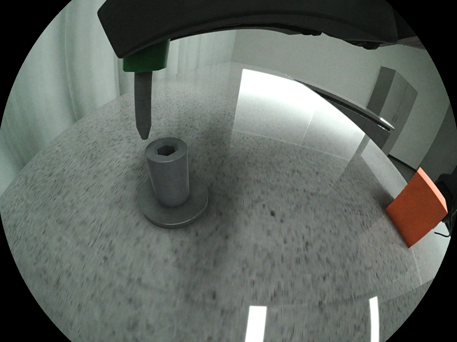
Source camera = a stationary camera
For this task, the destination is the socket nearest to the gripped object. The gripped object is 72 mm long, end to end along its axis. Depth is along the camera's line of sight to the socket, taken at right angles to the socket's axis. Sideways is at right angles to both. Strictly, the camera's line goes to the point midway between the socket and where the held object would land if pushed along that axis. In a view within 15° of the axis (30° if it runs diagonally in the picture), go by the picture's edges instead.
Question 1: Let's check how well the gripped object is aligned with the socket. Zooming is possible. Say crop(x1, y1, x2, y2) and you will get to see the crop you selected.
crop(100, 60, 230, 190)
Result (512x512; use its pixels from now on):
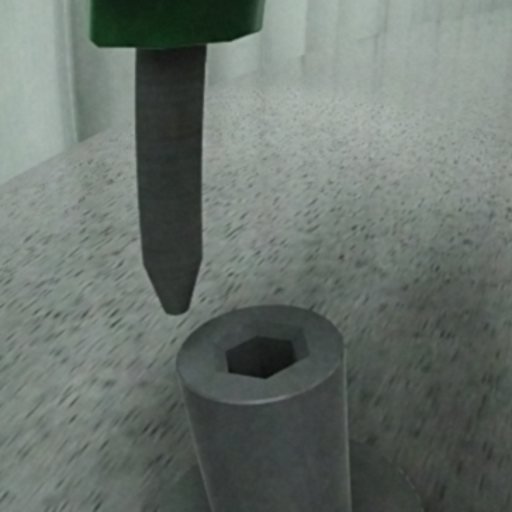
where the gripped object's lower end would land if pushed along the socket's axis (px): (186, 361)
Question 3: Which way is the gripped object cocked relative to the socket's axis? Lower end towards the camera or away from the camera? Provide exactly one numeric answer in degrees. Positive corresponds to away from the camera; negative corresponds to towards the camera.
4
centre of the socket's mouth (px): (259, 347)
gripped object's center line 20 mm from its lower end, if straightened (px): (155, 145)
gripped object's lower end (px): (176, 309)
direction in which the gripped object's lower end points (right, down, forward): [-0.23, 0.70, 0.67]
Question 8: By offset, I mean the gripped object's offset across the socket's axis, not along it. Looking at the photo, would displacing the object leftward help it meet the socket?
No
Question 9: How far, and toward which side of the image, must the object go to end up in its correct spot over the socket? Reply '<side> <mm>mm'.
right 9.6mm
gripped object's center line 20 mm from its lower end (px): (169, 147)
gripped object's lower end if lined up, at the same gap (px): (254, 295)
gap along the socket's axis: 7.5 mm
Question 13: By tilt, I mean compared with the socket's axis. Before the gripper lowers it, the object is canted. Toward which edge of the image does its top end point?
Right
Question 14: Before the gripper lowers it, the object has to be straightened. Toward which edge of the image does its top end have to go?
Left
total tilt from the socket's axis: 6°
